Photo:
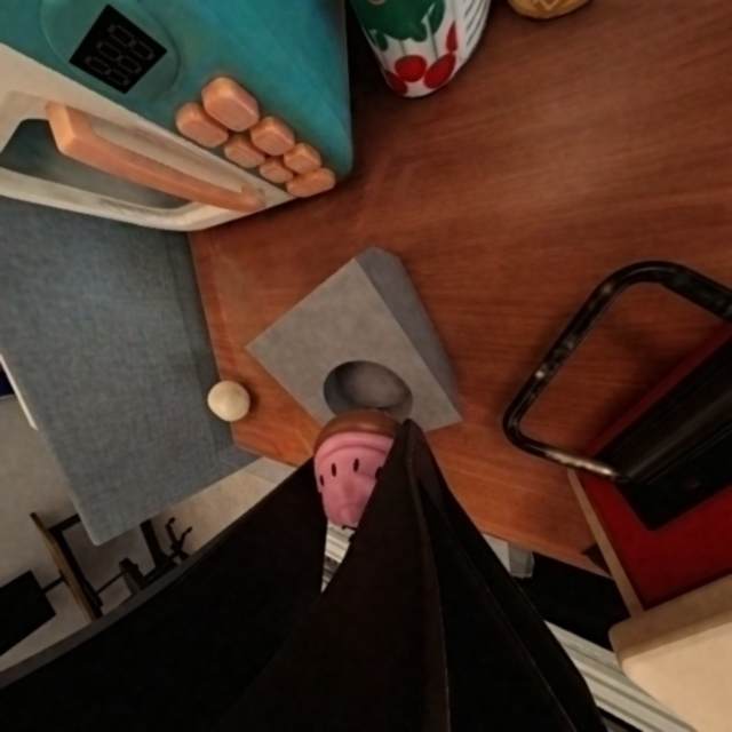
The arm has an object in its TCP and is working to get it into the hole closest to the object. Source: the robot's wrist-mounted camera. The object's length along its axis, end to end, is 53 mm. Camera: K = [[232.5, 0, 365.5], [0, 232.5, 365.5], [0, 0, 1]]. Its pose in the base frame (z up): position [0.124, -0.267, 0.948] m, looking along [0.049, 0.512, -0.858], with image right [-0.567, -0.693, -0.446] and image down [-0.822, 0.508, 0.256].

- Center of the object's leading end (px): (375, 428)
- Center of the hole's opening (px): (366, 399)
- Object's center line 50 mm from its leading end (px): (354, 515)
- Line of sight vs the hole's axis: 43°
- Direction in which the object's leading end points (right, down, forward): [0.18, -0.39, 0.90]
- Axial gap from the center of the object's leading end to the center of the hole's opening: 13.5 mm
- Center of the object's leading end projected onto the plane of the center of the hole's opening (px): (379, 411)
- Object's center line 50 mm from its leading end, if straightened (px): (351, 526)
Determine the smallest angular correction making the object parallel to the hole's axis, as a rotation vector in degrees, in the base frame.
[-7, -6, -3]
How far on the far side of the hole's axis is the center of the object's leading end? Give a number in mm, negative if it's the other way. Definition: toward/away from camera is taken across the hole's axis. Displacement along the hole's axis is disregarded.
6.2
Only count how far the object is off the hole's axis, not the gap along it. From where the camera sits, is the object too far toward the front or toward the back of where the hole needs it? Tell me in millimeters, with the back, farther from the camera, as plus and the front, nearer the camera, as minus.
+6.2 mm
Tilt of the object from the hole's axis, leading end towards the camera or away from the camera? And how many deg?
Away, 10°
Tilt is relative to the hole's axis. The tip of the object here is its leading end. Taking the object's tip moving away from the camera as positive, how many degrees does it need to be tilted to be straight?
-10°
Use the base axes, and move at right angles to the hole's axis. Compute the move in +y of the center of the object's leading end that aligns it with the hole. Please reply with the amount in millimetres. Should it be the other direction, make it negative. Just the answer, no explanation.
0.0
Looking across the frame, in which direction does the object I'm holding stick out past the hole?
To the right.
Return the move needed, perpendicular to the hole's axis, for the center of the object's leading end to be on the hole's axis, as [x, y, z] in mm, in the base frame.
[10.3, 0.0, 4.0]
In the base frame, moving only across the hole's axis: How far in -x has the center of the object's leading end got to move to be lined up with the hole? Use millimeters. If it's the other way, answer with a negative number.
-10.3
